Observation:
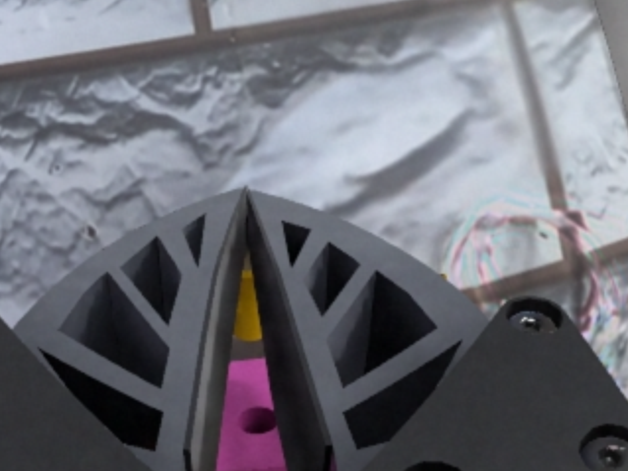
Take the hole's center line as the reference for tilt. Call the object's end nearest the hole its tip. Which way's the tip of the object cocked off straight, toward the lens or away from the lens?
Away
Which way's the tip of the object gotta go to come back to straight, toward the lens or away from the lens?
Toward
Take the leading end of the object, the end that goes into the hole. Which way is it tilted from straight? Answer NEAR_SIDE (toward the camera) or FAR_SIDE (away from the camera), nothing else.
FAR_SIDE
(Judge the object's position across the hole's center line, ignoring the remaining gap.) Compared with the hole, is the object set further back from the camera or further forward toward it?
Further back
